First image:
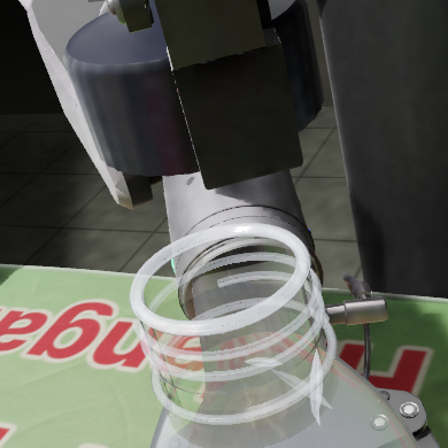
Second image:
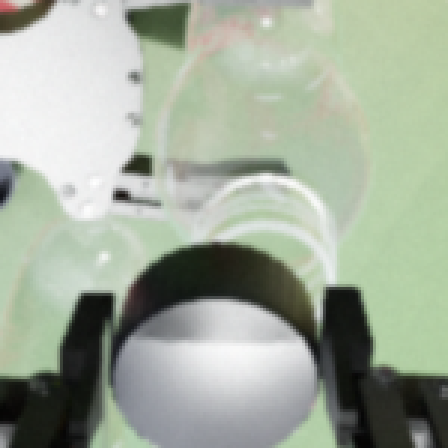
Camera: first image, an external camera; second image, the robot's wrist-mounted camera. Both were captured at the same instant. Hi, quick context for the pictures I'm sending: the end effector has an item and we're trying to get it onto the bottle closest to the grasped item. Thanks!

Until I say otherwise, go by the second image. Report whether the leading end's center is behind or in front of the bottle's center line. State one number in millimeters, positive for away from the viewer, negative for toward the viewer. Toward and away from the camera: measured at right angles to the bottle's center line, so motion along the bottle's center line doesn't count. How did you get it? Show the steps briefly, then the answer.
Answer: The second image: leading end at [218, 326], bottle at [264, 286]
The first image: leading end at [210, 118], bottle at [217, 269]
Let g be the gap along the axis, d the offset away from the second image's camera, and s the offset to the right in the second image
s ≈ -9.9 mm
In the second image it looks 7.8 mm out along the axis: 0.55 g + 0.83 d + 0.03 s = 7.8
In the first image it looks 25.5 mm out along the axis: 0.85 g - 0.53 s = 25.5
Solving: g = 23.8 mm, d = -6.0 mm
Final answer: -6.0
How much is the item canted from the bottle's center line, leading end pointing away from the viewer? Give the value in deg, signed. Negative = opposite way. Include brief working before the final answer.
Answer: If it were straight, the item would be seen about 36° from end-on
It's seen about 36° from end-on
Its rear end leans 36 - 36 = 0°
Final answer: 0
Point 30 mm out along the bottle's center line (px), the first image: [172, 114]
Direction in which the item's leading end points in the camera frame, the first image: [0.20, 0.78, 0.59]
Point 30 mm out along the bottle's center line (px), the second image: [266, 370]
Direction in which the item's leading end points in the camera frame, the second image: [-0.03, -0.37, 0.93]
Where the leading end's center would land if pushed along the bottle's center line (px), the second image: [222, 263]
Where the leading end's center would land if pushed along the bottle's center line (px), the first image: [240, 234]
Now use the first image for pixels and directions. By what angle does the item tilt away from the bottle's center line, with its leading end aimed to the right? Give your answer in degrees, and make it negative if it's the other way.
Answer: 1
